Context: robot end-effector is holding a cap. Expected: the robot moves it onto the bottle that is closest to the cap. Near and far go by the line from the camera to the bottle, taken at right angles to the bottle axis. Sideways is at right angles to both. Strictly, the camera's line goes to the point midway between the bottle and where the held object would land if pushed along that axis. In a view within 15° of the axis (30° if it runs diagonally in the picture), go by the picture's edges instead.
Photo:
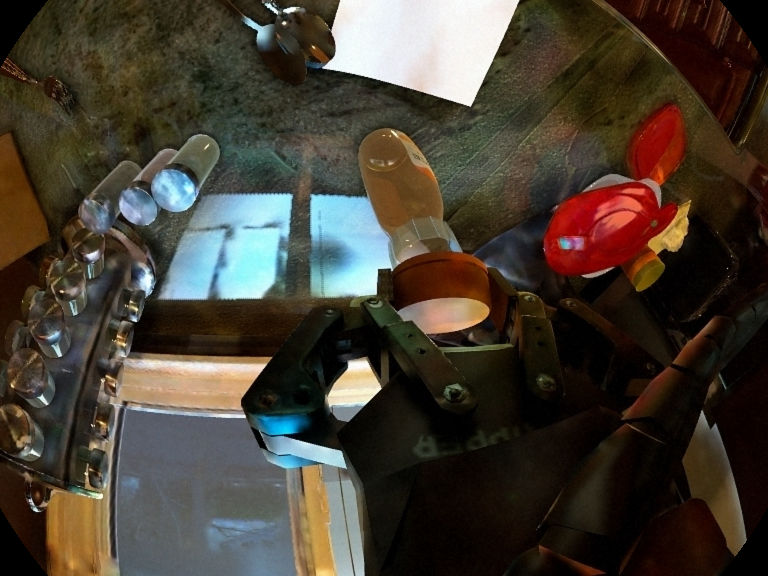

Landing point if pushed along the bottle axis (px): (424, 241)

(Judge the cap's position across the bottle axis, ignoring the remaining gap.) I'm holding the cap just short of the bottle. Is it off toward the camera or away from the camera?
It's off toward the camera.
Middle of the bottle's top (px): (428, 263)
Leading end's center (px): (438, 277)
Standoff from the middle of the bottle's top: 29.9 mm

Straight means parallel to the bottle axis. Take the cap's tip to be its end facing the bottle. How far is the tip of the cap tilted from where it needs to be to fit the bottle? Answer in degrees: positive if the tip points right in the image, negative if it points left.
+13°

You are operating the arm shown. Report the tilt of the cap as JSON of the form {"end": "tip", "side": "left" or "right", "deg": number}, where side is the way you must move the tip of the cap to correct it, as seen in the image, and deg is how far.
{"end": "tip", "side": "left", "deg": 13}
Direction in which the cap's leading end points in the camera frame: [-0.01, -0.88, 0.47]
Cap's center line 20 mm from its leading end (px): (441, 311)
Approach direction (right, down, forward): [-0.17, -0.75, 0.64]

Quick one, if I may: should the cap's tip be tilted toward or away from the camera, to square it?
Away

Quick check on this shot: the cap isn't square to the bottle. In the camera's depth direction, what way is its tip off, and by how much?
Toward the camera, 9°
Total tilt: 16 degrees
